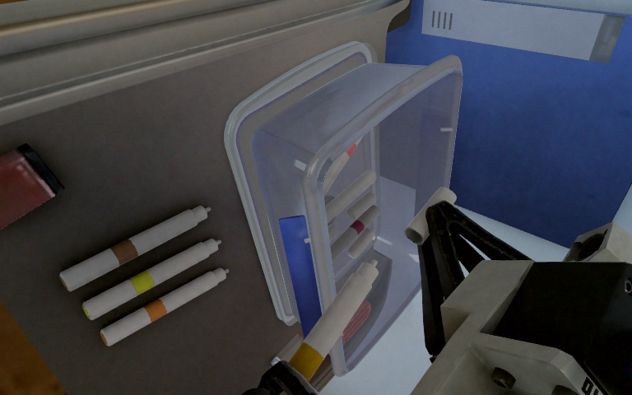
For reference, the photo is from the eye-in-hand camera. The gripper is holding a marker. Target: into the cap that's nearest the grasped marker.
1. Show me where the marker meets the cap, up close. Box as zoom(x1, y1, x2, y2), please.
zoom(320, 180, 470, 330)
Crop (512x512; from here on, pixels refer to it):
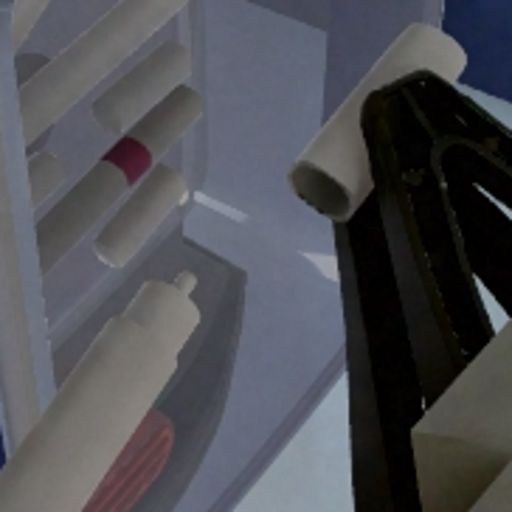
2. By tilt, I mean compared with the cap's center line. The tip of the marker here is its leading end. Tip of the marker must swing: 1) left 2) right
2
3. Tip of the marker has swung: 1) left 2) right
1
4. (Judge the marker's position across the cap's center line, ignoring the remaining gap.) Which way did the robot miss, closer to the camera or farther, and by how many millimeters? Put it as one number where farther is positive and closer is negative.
+3 mm
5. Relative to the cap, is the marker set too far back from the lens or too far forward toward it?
Too far back from the lens, 3 mm.
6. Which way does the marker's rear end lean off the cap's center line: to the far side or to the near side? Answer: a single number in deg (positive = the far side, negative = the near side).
-5
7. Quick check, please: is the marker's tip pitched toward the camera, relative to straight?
No
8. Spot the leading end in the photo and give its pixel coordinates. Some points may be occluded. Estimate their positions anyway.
(191, 274)
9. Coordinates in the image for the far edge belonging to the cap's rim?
(310, 203)
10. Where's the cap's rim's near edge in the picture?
(332, 178)
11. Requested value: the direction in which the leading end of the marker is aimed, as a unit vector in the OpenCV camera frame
[0.58, -0.65, 0.50]
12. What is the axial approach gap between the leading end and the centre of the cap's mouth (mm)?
25 mm
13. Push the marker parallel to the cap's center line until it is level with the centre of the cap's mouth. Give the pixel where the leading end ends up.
(278, 168)
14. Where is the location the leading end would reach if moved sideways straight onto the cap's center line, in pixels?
(233, 300)
